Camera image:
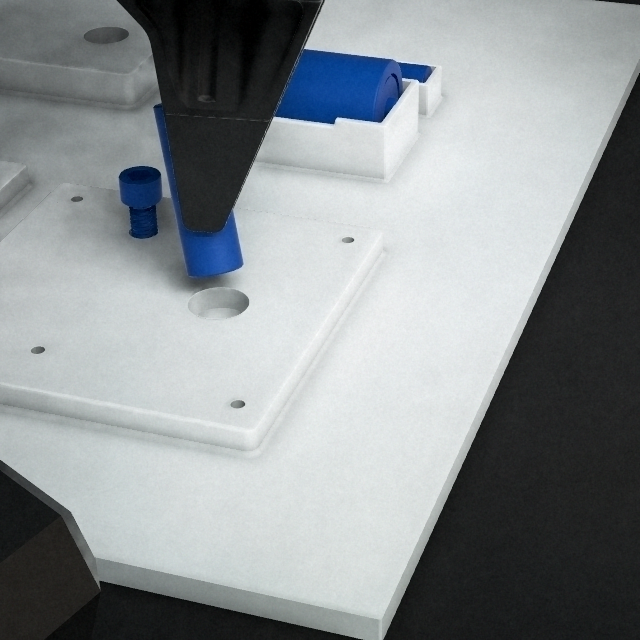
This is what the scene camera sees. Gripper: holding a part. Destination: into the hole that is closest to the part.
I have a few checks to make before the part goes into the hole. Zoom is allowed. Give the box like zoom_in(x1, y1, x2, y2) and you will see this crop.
zoom_in(140, 190, 300, 350)
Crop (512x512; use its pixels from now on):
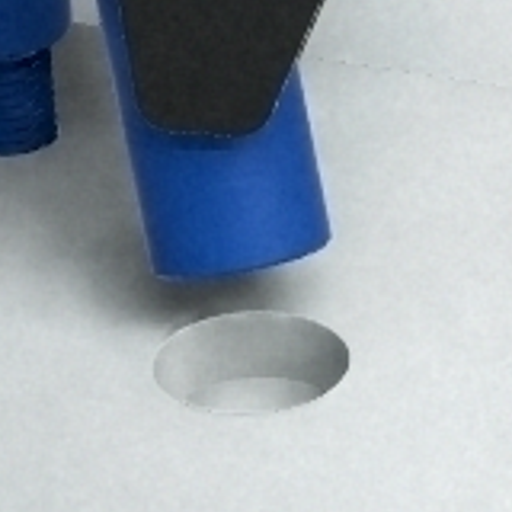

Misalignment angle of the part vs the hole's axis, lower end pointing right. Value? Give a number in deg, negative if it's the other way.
+8

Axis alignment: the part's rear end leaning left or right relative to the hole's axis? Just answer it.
Left

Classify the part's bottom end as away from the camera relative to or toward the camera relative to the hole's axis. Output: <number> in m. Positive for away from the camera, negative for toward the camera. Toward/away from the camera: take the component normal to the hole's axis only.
+0.004

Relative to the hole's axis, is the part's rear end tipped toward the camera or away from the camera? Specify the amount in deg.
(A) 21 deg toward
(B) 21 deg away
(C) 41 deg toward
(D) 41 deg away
B

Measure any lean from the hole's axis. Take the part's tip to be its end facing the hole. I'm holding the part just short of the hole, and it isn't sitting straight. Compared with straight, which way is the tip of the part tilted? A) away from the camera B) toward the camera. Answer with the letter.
B
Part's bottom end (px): [243, 258]
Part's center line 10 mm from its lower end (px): [220, 148]
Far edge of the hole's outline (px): [247, 311]
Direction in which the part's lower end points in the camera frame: [0.18, 0.96, 0.20]
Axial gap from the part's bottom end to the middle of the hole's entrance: 0.008 m
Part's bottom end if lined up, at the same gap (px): [246, 283]
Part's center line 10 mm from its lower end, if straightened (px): [236, 159]
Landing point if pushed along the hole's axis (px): [247, 335]
